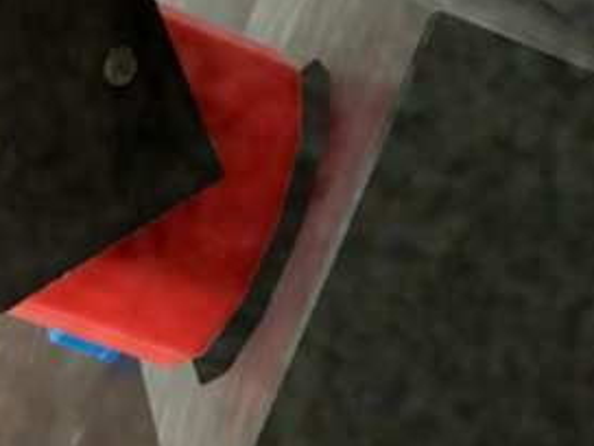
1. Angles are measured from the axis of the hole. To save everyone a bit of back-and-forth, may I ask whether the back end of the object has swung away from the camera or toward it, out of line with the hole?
Toward

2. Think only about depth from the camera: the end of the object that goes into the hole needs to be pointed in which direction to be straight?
Toward the camera

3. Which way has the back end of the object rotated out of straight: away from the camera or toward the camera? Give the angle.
Toward the camera, 4°
